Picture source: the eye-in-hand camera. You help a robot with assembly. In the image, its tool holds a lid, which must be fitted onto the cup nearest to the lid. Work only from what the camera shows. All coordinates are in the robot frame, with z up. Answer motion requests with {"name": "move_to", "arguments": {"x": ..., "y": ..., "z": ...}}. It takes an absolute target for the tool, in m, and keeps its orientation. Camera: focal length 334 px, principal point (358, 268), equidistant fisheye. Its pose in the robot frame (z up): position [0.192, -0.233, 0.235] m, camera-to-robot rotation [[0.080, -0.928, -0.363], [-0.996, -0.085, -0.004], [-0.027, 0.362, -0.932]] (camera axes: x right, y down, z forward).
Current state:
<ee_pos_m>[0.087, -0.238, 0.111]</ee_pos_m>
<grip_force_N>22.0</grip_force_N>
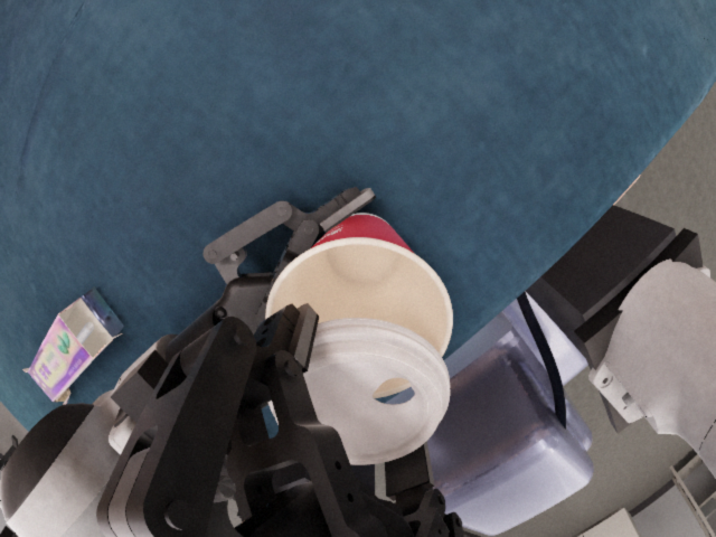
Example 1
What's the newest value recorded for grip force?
22.0 N
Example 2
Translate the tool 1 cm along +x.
{"name": "move_to", "arguments": {"x": 0.097, "y": -0.238, "z": 0.111}}
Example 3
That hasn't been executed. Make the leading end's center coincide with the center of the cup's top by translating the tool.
{"name": "move_to", "arguments": {"x": 0.118, "y": -0.236, "z": 0.106}}
